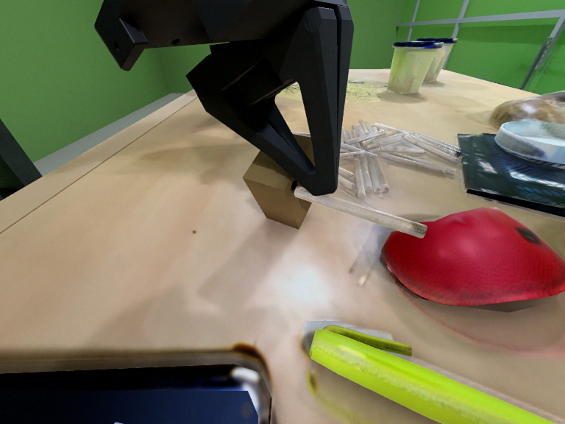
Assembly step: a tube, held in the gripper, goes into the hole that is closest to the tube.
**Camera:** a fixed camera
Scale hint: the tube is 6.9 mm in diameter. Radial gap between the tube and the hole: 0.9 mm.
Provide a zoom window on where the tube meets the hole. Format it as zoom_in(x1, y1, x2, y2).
zoom_in(260, 140, 360, 240)
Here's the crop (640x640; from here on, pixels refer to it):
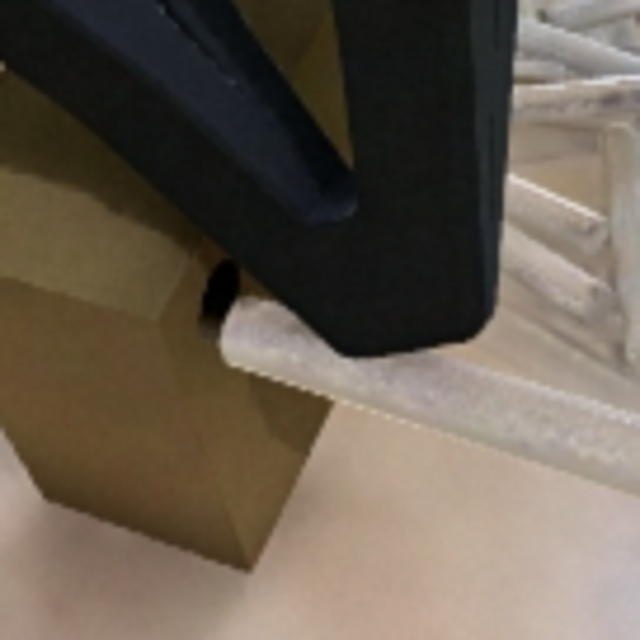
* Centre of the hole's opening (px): (219, 300)
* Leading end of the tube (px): (234, 328)
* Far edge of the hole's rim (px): (235, 305)
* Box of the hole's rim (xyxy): [199, 257, 239, 342]
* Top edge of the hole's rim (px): (232, 257)
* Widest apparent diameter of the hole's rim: 88 px
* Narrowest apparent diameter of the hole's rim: 33 px
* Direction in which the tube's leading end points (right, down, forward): [-0.87, -0.32, 0.38]
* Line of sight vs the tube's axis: 69.2 deg
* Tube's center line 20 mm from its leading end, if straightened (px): (429, 385)
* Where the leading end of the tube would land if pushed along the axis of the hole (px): (207, 320)
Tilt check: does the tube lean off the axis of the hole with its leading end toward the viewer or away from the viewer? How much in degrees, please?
Toward, 0.8 deg
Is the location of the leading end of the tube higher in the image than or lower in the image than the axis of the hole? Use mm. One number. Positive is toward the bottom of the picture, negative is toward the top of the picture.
2.2
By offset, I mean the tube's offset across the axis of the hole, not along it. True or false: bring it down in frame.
False
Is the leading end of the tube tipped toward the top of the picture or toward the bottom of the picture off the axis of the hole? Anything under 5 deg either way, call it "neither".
neither
